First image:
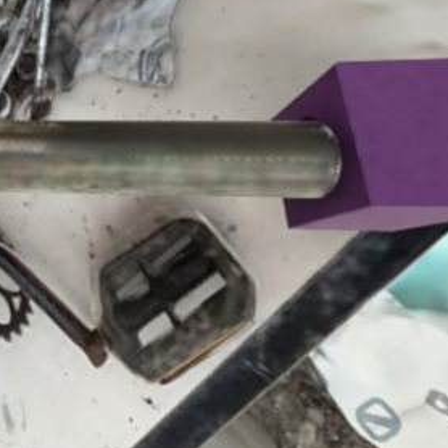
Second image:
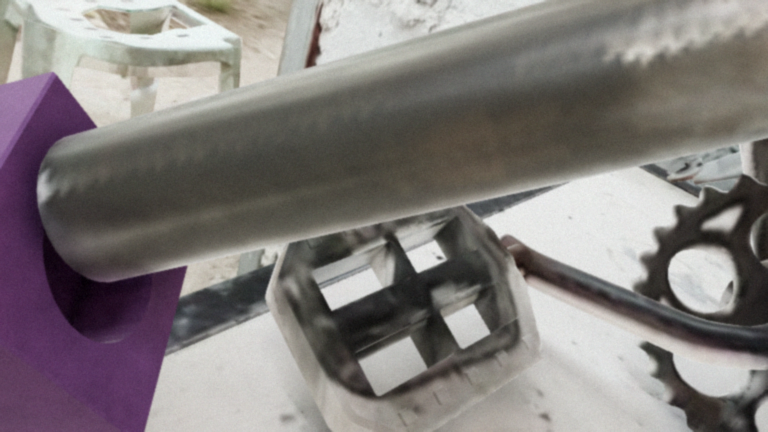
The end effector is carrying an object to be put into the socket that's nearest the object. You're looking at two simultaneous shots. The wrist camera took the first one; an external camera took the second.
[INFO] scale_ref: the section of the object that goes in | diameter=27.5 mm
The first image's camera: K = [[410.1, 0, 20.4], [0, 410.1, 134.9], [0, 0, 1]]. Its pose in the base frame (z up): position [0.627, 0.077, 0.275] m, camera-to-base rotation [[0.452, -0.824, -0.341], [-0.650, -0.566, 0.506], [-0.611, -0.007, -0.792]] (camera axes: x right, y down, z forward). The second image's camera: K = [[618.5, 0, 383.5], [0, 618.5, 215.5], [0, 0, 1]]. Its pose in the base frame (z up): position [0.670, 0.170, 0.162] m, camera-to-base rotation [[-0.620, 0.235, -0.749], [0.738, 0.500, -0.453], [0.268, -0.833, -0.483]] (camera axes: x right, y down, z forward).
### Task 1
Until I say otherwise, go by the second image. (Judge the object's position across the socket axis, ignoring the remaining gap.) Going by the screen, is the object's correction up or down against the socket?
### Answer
The correction is down on the screen.
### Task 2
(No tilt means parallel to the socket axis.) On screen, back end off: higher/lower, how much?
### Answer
Higher, 2°
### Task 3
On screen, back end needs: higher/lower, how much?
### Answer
Lower, 2°
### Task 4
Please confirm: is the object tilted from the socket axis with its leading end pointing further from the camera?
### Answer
Yes
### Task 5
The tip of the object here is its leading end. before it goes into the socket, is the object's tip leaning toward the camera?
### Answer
no
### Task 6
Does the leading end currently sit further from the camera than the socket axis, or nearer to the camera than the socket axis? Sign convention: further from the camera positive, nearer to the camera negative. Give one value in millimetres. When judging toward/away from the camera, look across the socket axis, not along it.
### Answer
-4.1
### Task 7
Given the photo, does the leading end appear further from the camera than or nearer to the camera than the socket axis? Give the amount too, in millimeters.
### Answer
Nearer, 4.1 mm
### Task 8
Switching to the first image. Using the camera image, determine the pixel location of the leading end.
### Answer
[315, 159]
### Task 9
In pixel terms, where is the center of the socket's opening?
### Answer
[308, 157]
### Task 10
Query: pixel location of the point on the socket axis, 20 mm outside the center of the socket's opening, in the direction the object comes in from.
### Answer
[252, 157]
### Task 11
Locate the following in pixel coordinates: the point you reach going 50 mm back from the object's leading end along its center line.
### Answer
[172, 157]
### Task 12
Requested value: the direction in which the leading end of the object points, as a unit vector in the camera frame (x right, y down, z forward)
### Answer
[1.00, 0.01, -0.09]
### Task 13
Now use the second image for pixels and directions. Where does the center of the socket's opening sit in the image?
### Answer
[104, 260]
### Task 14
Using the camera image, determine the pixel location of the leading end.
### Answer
[94, 209]
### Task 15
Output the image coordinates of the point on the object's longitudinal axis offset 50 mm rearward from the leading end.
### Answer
[348, 145]
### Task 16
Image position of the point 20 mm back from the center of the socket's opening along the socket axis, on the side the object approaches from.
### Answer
[198, 242]
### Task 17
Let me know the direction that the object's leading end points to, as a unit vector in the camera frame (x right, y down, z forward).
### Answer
[-0.95, 0.21, 0.22]
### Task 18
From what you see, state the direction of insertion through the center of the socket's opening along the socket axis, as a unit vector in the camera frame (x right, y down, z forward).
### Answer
[-0.97, 0.18, 0.18]
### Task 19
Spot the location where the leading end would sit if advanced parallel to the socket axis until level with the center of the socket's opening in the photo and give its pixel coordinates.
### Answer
[79, 212]
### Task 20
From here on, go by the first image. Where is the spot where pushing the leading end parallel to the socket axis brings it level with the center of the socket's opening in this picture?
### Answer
[325, 159]
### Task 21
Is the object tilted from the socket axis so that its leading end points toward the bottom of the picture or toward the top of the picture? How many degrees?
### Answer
Down, 1°
